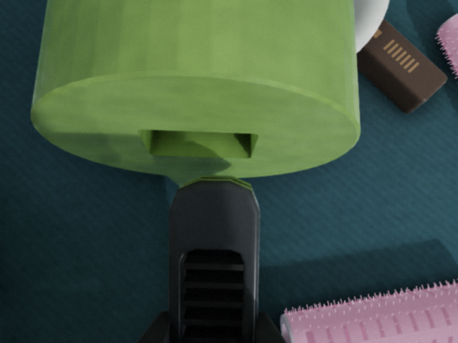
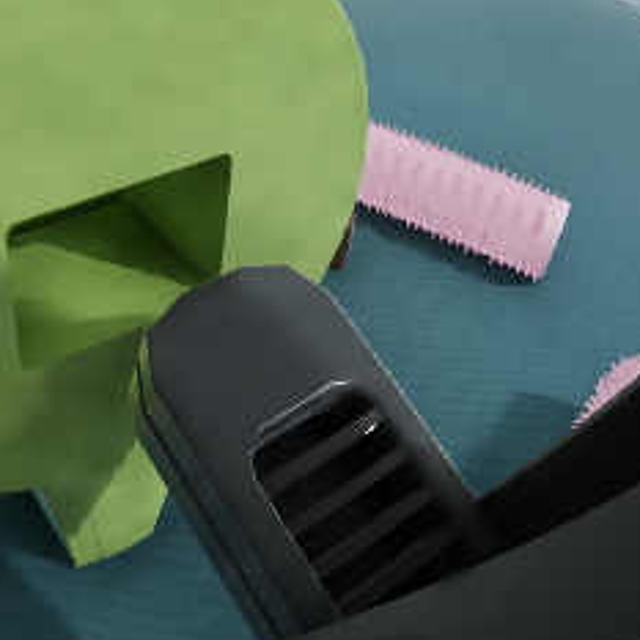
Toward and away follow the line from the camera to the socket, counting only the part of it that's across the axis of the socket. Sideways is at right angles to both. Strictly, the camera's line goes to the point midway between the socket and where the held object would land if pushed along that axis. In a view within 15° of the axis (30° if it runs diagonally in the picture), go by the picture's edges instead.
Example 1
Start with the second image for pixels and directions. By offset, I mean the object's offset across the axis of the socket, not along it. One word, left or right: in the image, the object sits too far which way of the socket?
right
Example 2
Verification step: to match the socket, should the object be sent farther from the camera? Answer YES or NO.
NO
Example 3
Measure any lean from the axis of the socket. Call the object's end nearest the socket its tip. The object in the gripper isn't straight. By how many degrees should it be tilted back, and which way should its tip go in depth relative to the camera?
16°, tip away from the camera
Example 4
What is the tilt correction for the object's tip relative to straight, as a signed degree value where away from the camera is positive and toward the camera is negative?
+16°
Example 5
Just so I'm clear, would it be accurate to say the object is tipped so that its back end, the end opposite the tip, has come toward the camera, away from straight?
No
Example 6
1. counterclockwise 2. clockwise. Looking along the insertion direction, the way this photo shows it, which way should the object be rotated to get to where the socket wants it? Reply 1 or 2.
2
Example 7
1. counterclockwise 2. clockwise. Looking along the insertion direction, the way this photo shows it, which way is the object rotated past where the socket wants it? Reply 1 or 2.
1
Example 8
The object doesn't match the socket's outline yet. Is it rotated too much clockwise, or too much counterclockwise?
It's rotated too much counterclockwise.
